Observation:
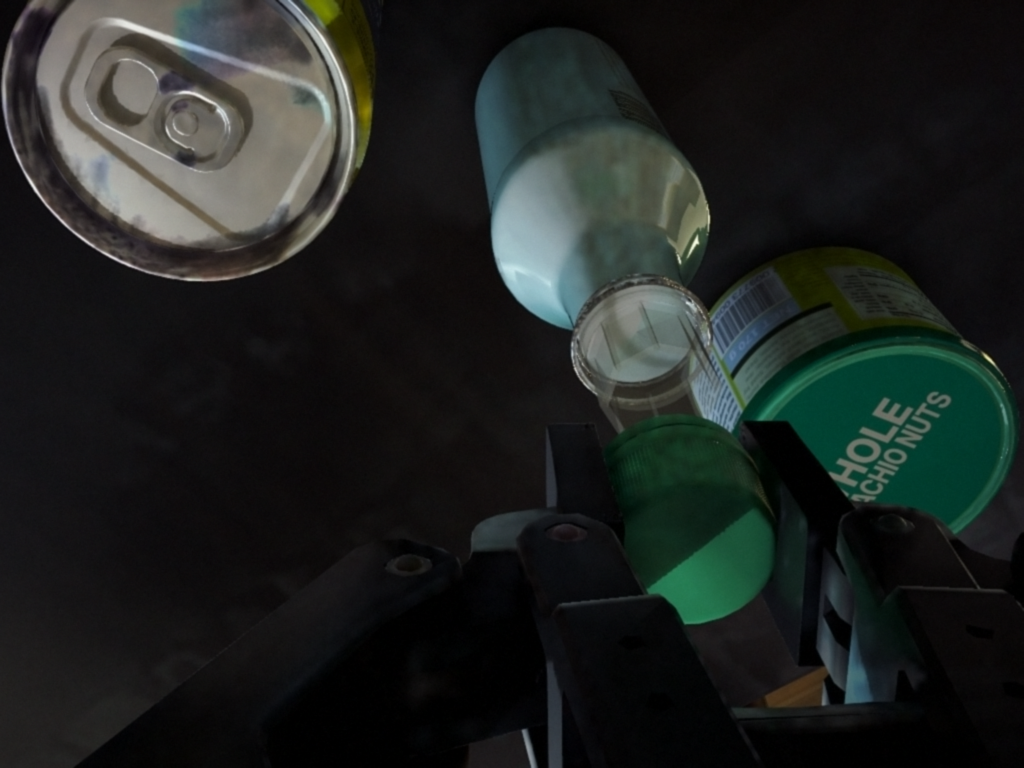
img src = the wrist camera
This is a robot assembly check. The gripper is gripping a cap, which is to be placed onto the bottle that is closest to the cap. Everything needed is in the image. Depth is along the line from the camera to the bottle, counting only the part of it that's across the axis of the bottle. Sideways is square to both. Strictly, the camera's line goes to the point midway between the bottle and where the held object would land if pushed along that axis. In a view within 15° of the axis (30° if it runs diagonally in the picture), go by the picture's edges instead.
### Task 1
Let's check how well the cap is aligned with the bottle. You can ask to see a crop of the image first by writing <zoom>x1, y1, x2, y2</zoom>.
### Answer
<zoom>450, 240, 870, 660</zoom>
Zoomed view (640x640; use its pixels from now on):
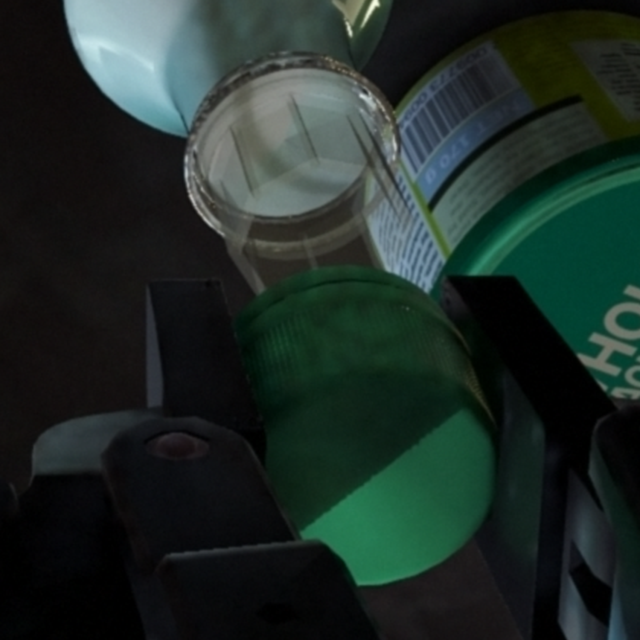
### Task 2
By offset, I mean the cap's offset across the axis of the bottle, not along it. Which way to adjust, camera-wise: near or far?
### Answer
Near.
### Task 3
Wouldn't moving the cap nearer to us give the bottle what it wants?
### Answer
Yes
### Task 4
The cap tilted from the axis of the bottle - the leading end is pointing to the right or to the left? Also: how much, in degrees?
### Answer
1° right
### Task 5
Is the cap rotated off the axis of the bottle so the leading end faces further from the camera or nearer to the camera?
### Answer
Further
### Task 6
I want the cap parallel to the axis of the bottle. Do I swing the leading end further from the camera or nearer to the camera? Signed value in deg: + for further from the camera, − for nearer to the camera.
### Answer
-6
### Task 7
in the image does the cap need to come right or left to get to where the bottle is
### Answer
right
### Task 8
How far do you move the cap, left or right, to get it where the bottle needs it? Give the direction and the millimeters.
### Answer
3.3 mm right
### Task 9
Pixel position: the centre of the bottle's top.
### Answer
[321, 237]
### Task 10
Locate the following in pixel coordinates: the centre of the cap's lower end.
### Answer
[336, 372]
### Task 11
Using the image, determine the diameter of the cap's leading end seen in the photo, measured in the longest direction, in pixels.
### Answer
247
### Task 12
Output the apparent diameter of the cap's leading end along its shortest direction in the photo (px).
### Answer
206
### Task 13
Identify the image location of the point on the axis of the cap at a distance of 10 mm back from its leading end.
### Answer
[353, 427]
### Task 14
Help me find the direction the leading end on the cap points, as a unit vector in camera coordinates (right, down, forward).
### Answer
[-0.03, -0.45, 0.89]
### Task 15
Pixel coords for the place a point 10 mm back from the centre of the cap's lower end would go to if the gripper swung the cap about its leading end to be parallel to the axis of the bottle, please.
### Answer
[357, 435]
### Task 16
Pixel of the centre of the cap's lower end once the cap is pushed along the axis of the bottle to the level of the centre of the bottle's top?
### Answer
[298, 260]
